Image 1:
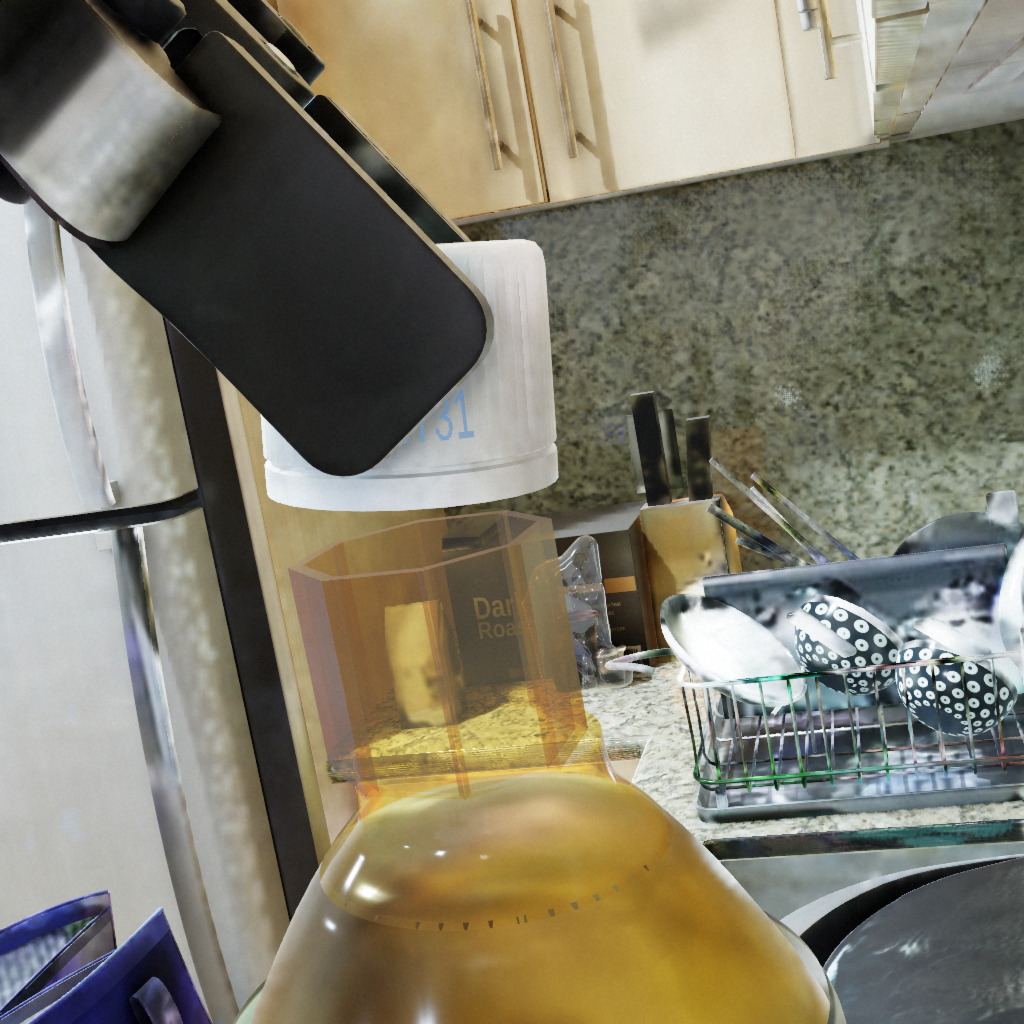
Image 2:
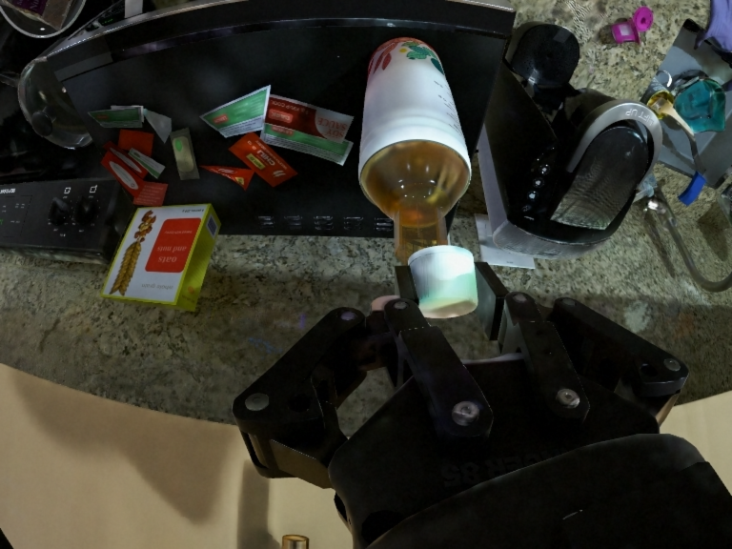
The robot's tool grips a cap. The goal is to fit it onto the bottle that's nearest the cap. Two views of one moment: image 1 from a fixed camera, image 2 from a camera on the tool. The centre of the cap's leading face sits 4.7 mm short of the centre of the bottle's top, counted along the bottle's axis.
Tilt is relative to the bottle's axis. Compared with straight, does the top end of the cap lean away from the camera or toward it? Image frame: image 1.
toward
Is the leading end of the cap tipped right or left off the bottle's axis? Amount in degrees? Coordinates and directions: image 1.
6° left
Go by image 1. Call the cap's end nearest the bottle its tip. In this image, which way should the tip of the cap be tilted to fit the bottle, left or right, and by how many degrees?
Right, 6 degrees
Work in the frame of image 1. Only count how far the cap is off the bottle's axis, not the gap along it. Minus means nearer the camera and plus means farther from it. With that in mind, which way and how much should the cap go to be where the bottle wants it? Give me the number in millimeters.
-8.9 mm
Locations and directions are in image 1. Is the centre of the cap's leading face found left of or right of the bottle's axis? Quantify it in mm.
0.4 mm right
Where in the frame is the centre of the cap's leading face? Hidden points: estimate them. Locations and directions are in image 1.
(413, 483)
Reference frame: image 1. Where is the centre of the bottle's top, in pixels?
(419, 542)
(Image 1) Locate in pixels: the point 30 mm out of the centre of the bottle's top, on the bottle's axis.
(363, 243)
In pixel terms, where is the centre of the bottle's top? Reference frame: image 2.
(421, 253)
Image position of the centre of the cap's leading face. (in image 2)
(440, 260)
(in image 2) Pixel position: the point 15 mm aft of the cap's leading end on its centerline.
(442, 289)
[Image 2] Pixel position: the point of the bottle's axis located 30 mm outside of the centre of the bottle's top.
(424, 309)
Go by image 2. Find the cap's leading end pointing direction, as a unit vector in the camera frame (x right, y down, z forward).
[0.03, -0.91, 0.41]
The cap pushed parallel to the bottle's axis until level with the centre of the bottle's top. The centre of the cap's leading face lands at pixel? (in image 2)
(439, 252)
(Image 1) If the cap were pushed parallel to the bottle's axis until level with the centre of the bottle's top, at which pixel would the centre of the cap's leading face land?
(421, 526)
